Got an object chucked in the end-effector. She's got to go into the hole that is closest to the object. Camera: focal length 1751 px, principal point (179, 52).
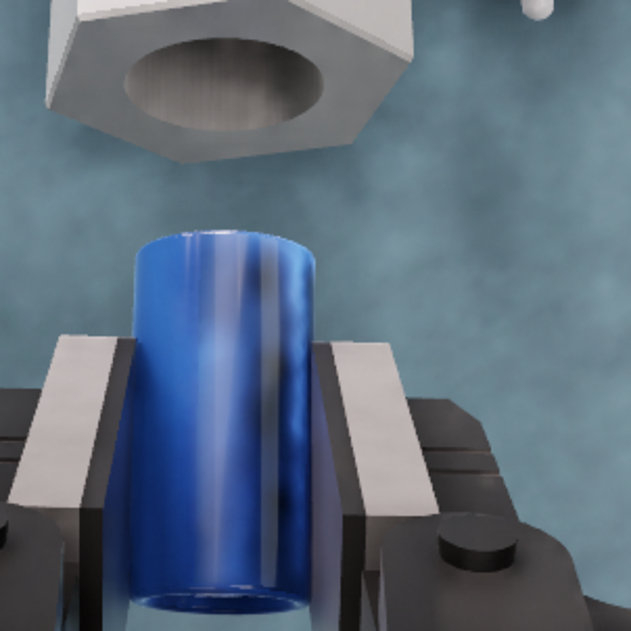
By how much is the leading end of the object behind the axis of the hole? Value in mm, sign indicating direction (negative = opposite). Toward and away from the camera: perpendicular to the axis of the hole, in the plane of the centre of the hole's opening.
0.5
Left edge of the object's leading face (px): (135, 256)
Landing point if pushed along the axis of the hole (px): (225, 89)
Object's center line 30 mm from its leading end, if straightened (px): (224, 597)
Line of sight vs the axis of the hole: 62.3 degrees
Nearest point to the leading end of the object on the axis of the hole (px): (223, 255)
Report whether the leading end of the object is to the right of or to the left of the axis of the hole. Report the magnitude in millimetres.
Right, 0.1 mm
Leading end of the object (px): (224, 257)
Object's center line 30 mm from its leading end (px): (219, 602)
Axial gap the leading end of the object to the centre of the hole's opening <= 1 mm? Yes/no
No
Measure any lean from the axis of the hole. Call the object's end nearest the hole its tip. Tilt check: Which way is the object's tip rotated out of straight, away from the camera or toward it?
The tip is rotated 4.5° toward the camera.
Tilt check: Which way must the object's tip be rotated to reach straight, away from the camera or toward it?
The tip must be rotated 4.5° away from the camera.
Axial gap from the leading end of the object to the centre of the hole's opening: 17.2 mm
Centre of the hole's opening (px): (224, 86)
